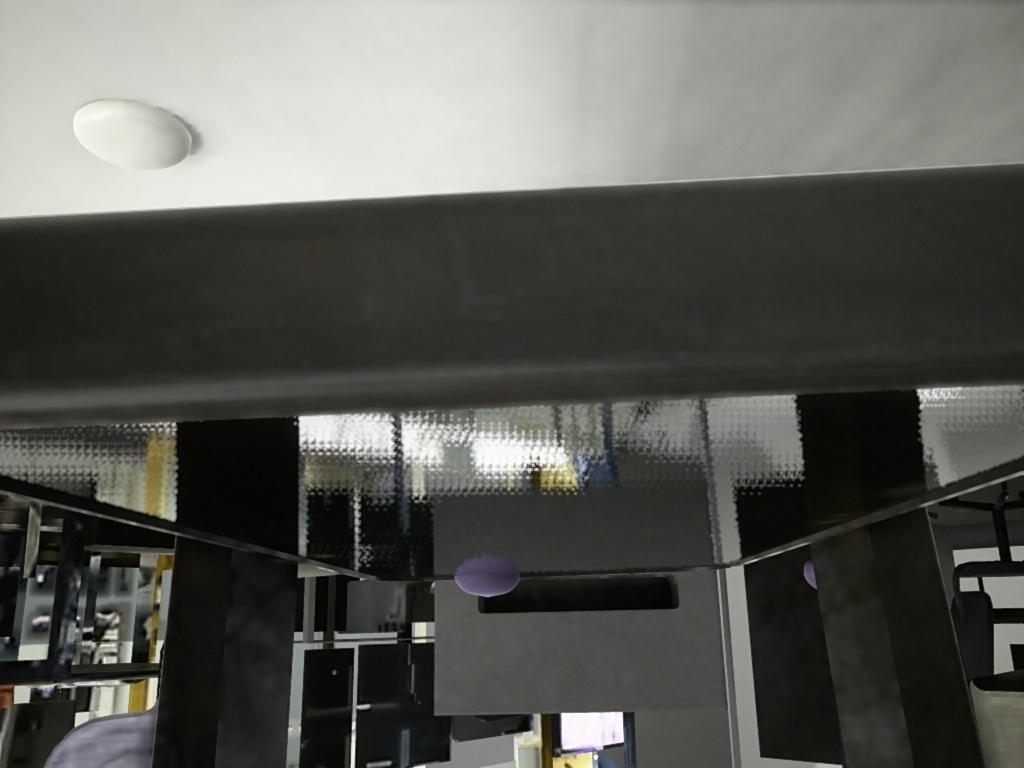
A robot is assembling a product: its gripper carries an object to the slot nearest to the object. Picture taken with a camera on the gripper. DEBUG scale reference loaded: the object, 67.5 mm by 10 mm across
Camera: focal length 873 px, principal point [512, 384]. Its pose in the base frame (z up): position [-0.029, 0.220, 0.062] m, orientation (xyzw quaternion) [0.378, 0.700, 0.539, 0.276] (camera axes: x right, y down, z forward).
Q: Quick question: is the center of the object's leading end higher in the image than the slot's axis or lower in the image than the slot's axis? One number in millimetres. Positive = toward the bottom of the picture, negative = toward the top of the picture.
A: -3.2

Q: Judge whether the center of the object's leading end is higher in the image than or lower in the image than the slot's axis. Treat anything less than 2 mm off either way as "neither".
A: higher

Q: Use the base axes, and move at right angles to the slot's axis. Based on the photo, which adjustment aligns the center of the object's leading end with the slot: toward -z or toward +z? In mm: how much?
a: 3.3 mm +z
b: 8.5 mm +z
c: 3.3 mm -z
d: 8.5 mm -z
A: a

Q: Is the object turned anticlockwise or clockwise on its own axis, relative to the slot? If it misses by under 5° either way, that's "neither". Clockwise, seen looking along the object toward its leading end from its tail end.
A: neither

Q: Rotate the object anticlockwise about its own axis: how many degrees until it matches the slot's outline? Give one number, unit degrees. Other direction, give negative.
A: -1

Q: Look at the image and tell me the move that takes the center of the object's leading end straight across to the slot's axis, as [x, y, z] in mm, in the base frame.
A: [-3.6, 4.6, 3.3]

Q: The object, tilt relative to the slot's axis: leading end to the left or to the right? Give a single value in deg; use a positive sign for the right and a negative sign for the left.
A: -1

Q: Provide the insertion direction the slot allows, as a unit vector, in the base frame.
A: [0.79, 0.62, 0.00]

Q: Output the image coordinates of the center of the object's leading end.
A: [550, 551]

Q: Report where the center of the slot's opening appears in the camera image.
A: [577, 593]

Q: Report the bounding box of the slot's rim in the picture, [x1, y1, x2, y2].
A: [477, 573, 679, 613]

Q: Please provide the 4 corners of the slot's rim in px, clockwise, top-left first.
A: [477, 578], [677, 573], [679, 608], [478, 613]

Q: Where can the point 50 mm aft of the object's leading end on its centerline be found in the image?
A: [547, 521]

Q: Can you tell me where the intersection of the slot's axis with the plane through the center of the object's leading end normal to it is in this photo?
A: [582, 568]

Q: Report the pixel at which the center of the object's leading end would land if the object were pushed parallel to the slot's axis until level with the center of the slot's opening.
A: [560, 584]

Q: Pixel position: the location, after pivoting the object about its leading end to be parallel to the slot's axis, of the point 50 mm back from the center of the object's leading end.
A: [542, 521]
